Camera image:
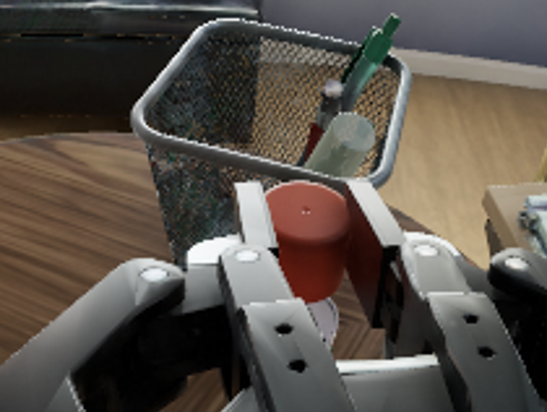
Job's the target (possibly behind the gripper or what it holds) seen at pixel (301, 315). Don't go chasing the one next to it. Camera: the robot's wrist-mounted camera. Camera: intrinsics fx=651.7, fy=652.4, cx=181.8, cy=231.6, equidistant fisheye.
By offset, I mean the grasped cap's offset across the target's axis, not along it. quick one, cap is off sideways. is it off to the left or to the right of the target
to the left
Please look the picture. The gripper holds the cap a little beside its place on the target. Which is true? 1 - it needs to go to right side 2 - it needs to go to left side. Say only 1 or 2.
1
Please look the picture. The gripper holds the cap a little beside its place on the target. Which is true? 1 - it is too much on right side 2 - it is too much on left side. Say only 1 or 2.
2
